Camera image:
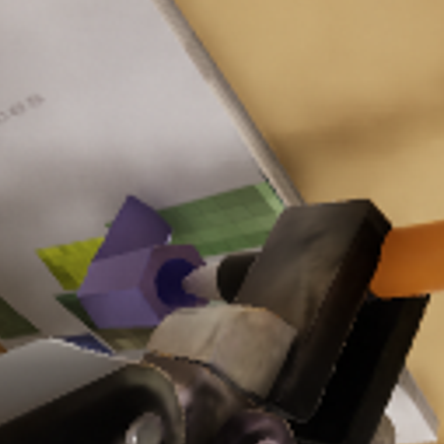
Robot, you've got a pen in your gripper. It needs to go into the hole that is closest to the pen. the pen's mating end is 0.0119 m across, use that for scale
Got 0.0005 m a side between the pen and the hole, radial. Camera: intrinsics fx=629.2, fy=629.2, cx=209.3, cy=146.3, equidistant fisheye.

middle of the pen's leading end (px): (187, 284)
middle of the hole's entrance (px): (178, 284)
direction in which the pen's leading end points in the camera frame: [-0.64, 0.22, 0.74]
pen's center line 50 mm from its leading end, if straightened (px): (338, 259)
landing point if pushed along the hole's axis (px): (168, 287)
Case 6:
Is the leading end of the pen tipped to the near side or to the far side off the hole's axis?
near side
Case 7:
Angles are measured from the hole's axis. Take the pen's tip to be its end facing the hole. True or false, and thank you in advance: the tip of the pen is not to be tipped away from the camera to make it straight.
False
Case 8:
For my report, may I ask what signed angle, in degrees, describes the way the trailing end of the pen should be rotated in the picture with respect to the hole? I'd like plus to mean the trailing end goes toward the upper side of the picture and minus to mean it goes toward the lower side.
+2°
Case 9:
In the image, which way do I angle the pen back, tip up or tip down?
Tip down
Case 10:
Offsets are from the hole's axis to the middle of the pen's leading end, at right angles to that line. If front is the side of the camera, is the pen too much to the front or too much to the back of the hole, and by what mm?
Too much to the front, 3 mm.
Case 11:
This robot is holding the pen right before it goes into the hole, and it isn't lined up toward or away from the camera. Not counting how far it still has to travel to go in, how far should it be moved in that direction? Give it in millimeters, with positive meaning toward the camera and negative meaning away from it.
-3 mm
